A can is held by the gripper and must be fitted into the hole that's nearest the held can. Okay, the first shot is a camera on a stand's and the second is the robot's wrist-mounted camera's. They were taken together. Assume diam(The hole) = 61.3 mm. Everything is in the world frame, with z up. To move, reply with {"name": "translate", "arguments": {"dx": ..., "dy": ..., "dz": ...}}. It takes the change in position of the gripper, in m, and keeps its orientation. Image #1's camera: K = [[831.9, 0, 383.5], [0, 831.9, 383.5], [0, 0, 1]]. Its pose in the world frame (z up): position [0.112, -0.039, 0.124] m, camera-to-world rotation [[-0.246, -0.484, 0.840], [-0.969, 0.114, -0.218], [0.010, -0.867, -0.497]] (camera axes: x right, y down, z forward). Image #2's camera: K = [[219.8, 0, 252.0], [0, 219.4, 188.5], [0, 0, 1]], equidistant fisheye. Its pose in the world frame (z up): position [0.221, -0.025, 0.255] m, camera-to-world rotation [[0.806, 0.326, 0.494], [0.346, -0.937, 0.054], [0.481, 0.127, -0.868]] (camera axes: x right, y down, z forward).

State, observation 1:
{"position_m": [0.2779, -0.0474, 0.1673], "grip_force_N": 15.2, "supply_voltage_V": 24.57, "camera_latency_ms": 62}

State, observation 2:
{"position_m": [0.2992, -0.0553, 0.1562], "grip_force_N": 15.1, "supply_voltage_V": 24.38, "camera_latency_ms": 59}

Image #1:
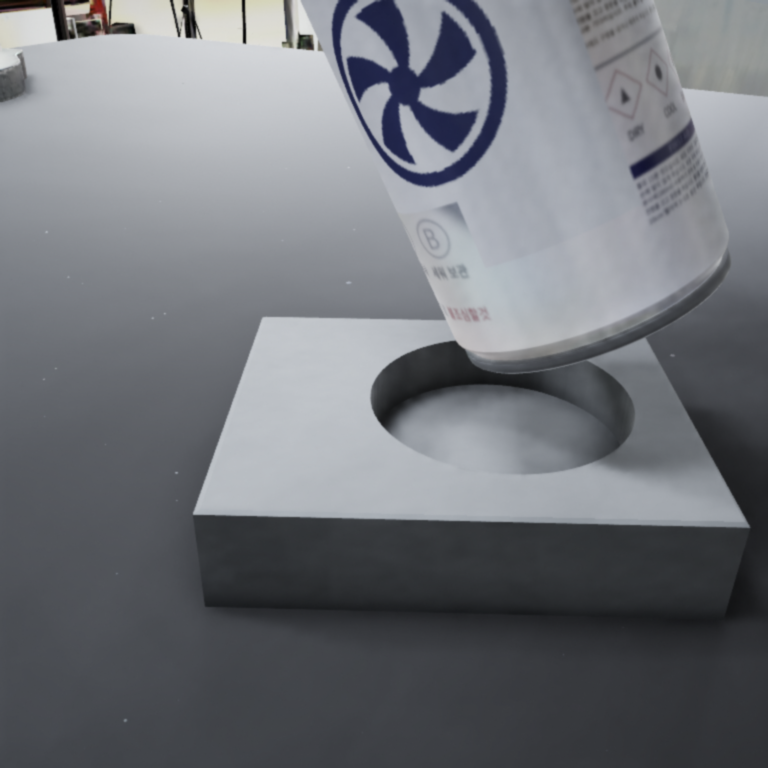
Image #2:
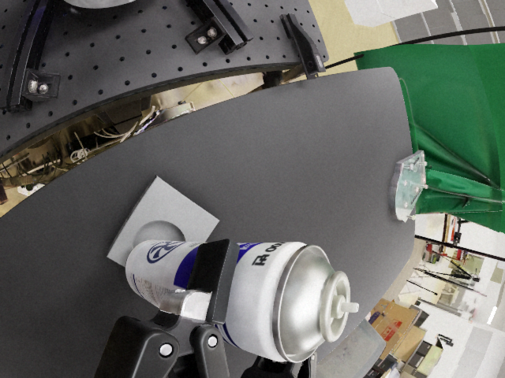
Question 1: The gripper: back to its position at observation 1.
{"name": "translate", "arguments": {"dx": -0.0213, "dy": 0.0079, "dz": 0.0111}}

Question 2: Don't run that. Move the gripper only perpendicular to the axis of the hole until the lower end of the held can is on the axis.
{"name": "translate", "arguments": {"dx": 0.0066, "dy": 0.0167, "dz": 0.0000}}

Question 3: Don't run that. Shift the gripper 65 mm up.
{"name": "translate", "arguments": {"dx": 0.0000, "dy": 0.0000, "dz": 0.0650}}
